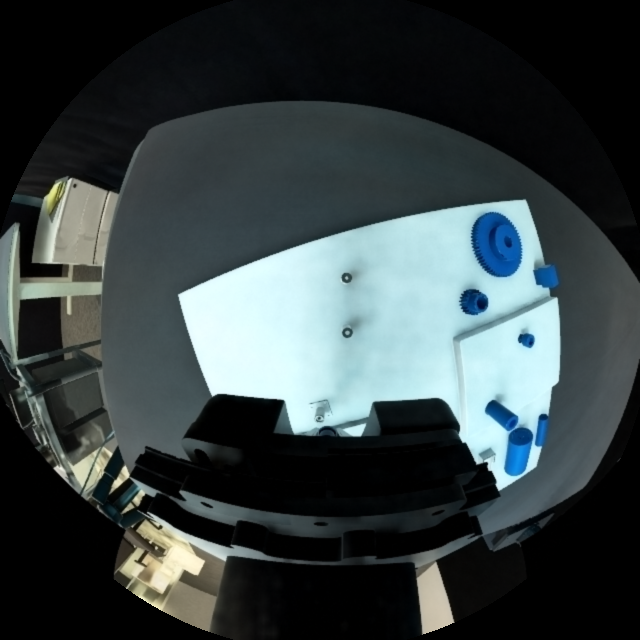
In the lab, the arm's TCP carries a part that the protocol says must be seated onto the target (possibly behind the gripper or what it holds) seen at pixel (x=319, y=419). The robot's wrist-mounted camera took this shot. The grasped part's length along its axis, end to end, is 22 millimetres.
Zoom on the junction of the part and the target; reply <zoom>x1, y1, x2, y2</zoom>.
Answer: <zoom>280, 380, 380, 480</zoom>
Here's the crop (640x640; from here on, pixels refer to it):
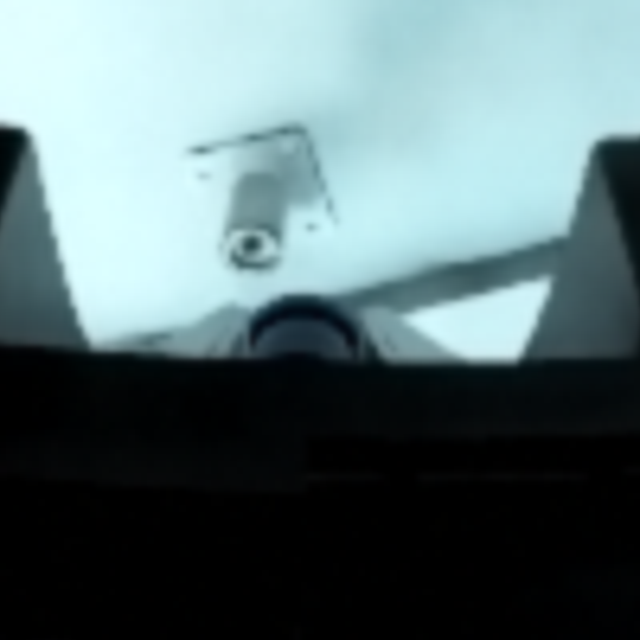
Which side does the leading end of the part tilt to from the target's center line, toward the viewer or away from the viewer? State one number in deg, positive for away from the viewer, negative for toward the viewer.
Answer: 7
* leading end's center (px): [302, 344]
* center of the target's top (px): [251, 251]
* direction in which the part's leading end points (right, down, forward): [0.06, 0.02, 1.00]
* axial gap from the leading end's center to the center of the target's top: 21 mm
